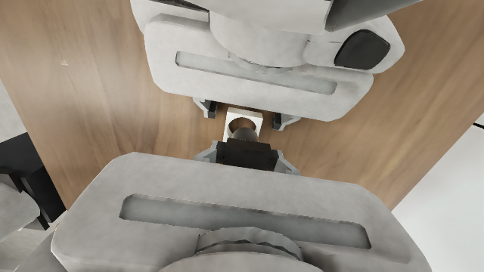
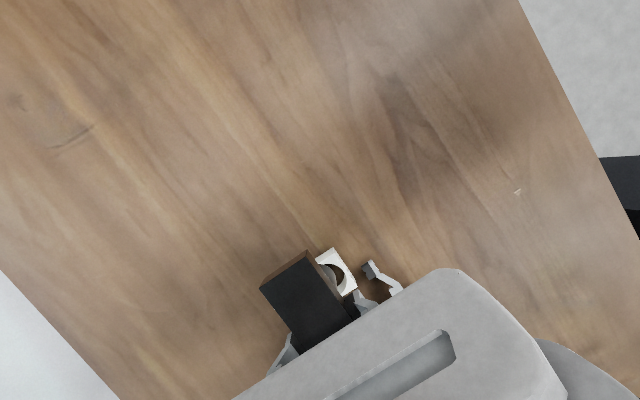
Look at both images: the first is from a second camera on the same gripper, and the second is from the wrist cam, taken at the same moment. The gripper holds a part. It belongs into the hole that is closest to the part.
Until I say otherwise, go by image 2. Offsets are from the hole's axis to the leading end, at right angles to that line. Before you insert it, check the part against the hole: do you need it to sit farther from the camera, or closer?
Farther
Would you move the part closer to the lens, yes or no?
No
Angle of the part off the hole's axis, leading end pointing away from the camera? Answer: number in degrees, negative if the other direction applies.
1
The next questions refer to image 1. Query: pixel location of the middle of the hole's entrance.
x=241, y=131
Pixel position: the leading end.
x=244, y=138
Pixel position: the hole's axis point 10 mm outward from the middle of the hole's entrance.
x=241, y=134
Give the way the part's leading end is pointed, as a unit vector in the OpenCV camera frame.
[0.03, -0.50, 0.86]
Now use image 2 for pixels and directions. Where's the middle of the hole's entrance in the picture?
x=328, y=281
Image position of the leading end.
x=319, y=279
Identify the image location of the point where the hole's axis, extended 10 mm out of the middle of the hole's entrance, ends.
x=328, y=286
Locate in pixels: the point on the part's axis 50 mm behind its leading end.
x=318, y=307
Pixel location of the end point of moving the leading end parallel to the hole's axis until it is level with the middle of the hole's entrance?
x=319, y=278
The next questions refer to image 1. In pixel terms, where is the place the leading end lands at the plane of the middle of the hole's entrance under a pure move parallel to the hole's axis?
x=245, y=137
